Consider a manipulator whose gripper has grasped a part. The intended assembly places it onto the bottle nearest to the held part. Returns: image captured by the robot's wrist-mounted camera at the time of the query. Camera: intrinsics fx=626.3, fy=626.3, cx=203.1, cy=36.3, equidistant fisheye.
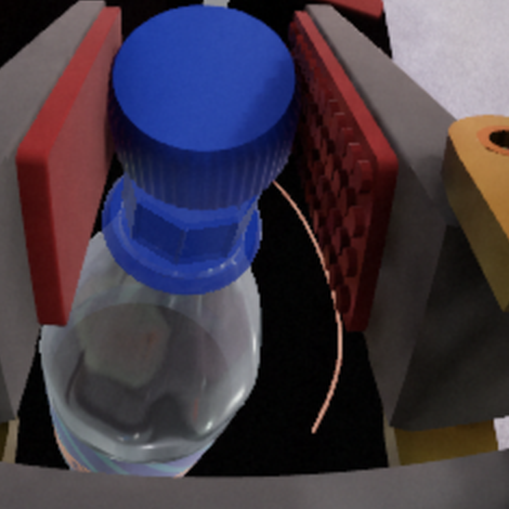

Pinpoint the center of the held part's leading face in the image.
(203, 128)

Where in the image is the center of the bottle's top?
(195, 172)

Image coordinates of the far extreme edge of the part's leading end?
(218, 59)

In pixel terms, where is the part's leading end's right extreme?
(292, 144)

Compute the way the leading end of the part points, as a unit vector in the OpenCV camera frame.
[-0.01, 0.65, 0.76]

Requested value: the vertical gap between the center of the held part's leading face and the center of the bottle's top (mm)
10.0 mm

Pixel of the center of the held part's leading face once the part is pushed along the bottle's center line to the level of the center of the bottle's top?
(194, 164)

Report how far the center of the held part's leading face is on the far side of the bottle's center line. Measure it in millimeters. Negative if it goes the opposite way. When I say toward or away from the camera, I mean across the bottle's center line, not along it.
1.7

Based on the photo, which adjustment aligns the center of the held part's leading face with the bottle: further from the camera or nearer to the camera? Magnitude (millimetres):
Nearer, 1.7 mm

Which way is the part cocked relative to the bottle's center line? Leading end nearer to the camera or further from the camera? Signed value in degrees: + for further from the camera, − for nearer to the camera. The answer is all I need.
11

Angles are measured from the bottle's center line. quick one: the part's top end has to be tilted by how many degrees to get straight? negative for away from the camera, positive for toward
-11°

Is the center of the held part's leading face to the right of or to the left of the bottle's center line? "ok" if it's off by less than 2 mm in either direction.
ok

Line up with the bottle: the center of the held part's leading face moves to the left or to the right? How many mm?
Right, 0.5 mm

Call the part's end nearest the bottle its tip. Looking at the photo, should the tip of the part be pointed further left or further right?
It should be pointed further left.

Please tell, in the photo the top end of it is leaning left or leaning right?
left

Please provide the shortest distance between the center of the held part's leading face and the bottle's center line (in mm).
1.8 mm
